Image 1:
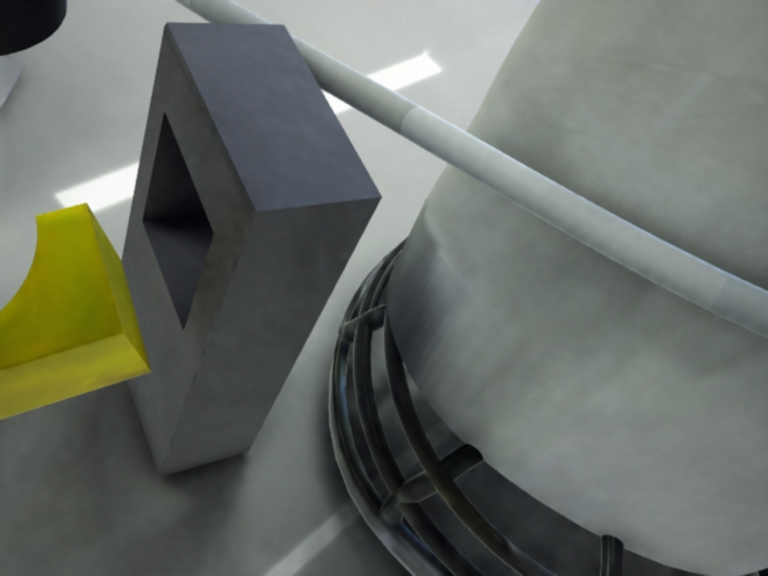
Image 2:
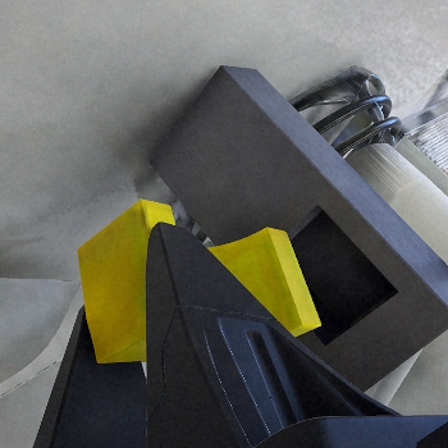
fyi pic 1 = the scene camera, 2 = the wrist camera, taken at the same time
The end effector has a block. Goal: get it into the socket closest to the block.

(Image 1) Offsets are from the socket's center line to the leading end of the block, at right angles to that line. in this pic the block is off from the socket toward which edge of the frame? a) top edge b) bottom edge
b

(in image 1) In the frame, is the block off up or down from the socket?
down

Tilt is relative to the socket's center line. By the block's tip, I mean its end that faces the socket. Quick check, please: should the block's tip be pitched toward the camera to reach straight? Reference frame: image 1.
No

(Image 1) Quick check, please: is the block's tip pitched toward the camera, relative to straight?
Yes

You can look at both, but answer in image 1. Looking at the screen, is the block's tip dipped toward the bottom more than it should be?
No

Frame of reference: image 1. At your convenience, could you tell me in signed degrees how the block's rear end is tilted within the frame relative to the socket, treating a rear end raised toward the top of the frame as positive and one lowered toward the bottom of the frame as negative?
-8°

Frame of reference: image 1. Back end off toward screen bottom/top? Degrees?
Toward screen bottom, 8°

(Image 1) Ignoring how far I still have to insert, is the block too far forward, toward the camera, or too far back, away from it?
It's too far forward.

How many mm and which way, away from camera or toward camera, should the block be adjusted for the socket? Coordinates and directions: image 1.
1.7 mm away from the camera.
